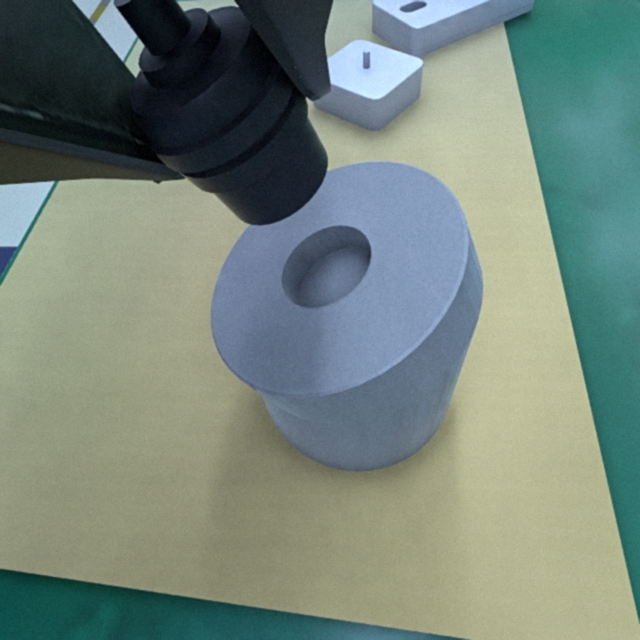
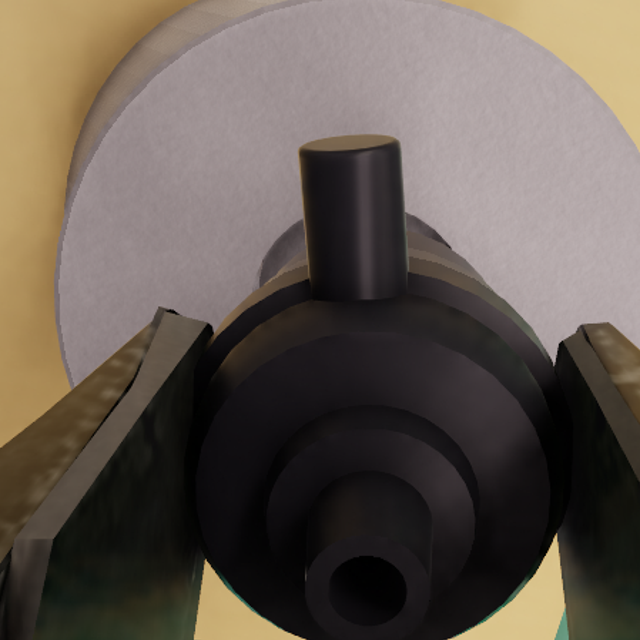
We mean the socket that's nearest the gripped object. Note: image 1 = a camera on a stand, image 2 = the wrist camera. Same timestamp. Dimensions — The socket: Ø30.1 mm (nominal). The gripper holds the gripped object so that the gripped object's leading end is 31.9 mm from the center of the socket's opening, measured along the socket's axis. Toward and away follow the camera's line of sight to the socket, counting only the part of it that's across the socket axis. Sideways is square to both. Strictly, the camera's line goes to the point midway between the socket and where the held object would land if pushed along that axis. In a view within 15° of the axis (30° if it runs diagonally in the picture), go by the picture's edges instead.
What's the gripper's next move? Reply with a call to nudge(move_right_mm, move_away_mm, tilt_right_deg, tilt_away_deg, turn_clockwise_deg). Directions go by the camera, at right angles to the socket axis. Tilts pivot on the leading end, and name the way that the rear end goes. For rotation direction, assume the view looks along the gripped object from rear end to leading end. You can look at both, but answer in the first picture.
nudge(-3.6, -2.7, 1, 3, 0)
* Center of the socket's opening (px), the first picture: (324, 264)
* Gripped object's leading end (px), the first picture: (278, 179)
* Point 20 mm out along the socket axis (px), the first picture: (293, 223)
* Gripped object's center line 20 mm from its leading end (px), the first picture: (233, 120)
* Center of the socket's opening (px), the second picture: (360, 311)
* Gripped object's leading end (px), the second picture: (377, 352)
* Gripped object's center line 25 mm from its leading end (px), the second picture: (373, 445)
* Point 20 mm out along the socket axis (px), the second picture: (356, 352)
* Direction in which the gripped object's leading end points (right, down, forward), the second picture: [0.06, -0.30, 0.95]
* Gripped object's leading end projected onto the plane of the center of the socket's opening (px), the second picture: (380, 286)
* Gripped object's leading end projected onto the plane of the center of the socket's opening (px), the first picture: (330, 252)

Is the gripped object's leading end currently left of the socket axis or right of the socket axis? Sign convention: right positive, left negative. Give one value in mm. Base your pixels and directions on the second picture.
3
